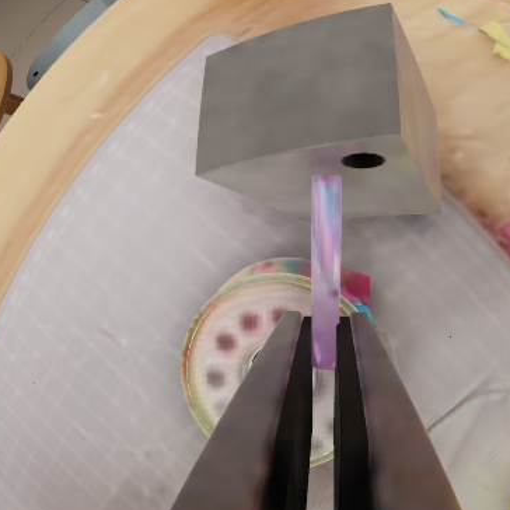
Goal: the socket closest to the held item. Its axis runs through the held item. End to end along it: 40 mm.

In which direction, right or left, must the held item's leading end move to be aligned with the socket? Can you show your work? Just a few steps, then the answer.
Leading end at (326, 175), socket at (363, 161)
Gap along the axis ≈ 2.6 mm
Pushed straight in, it lands at (326, 164)
Its miss has a component of 36.3 px left
Scale that way ≈ 5.15 px/mm
Offset = 36.3 / 5.15 = 7.0 mm
So: Right

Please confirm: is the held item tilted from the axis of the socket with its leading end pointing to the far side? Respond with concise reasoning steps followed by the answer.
If it were straight, the held item would be seen about 69° from end-on
It's seen about 83° from end-on
Its back end leans 83 - 69 = 14° to the far side, so its leading end points to the near side
So: No

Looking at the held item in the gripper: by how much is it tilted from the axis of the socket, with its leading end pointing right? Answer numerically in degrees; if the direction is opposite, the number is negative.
1

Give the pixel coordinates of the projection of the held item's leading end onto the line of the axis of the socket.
(363, 172)
